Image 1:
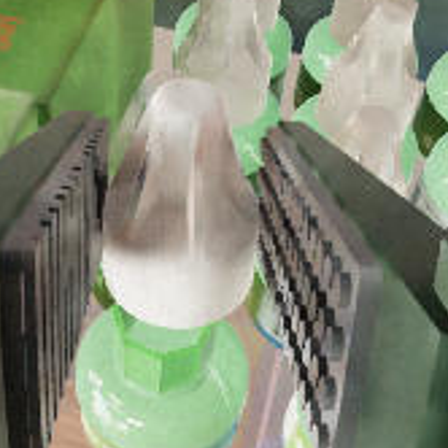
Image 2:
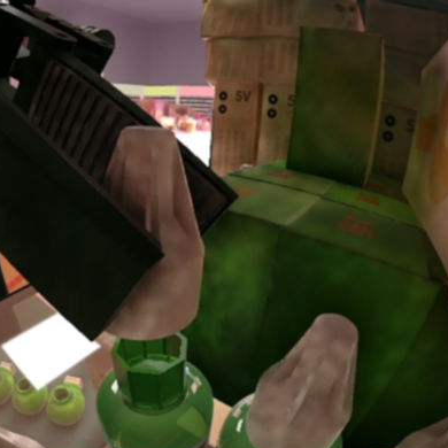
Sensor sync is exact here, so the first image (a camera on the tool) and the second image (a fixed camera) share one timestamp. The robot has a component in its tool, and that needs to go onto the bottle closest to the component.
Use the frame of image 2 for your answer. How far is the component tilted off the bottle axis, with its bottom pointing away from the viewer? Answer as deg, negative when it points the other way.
2
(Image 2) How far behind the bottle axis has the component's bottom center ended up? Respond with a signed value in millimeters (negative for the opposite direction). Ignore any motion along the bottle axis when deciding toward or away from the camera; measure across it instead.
-1.6
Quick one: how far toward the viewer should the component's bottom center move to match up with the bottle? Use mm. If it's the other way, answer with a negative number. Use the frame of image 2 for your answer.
-1.6
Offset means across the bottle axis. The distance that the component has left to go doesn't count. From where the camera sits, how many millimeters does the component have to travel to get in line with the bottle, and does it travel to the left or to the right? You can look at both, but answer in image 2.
1.1 mm, to the right
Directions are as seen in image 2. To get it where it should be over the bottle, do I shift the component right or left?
right
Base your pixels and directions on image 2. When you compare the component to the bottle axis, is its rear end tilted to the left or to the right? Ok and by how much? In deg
3° right
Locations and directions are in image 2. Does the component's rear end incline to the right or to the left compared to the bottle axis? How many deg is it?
3° right
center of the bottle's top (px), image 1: (165, 312)
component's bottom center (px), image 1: (178, 266)
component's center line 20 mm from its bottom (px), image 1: (183, 189)
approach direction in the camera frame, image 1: [-0.08, 0.61, 0.79]
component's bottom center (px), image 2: (141, 301)
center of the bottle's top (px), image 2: (149, 345)
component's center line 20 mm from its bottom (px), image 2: (143, 222)
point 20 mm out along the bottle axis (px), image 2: (145, 284)
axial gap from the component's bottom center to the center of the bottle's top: 16.5 mm
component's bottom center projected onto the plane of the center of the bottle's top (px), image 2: (145, 350)
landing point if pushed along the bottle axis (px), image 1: (175, 312)
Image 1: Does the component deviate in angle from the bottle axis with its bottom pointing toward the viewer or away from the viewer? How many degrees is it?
4° toward
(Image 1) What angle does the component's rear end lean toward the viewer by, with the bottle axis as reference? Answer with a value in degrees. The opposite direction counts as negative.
-4
